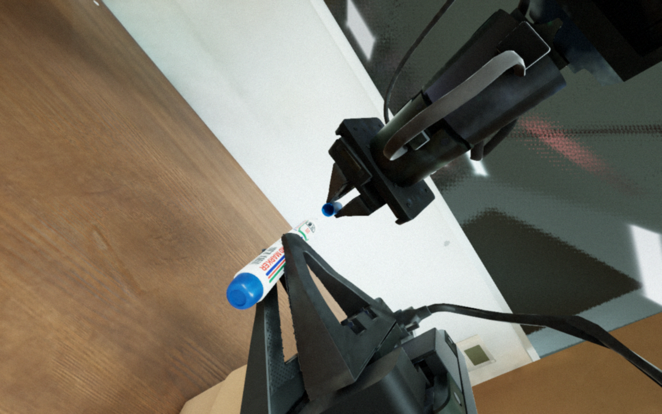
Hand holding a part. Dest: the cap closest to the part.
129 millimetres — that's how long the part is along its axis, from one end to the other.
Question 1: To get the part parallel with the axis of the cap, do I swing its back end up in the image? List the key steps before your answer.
Leading end at (316, 219)
50 mm back along its center line: (300, 235)
If it were straight, that would be at (293, 227)
The difference has a component of 9.4 px down in the image
At about 1.29 px/mm, that's 9.4 / 1.29 = 7.3 mm
Its back end leans asin(7.3 / 50) = 8° that way, so its leading end points up in the image
Answer: Yes

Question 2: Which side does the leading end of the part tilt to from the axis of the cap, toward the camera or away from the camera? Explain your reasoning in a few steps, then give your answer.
Leading end at (316, 219)
50 mm back along its center line: (300, 235)
If it were straight, that would be at (293, 227)
The difference has a component of 4.6 px toward the camera
At about 1.15 px/mm, that's 4.6 / 1.15 = 4.0 mm
Its back end leans asin(4.0 / 50) = 5° that way, so its leading end points away from the camera
Answer: Away

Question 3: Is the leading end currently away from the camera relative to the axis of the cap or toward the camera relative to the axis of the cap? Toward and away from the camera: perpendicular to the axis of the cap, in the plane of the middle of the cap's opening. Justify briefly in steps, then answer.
Leading end at (316, 219), cap at (328, 210)
Gap along the axis ≈ 25.7 mm
Pushed straight in, it lands at (325, 216)
Its miss has a component of 4.6 px away from the camera
Scale that way ≈ 0.84 px/mm
Offset = 4.6 / 0.84 = 5.5 mm
Answer: Away
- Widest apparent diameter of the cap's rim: 12 px
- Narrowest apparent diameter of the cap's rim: 11 px
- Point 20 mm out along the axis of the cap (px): (321, 211)
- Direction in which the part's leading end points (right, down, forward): [0.18, -0.19, 0.97]
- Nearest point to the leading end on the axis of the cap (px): (319, 212)
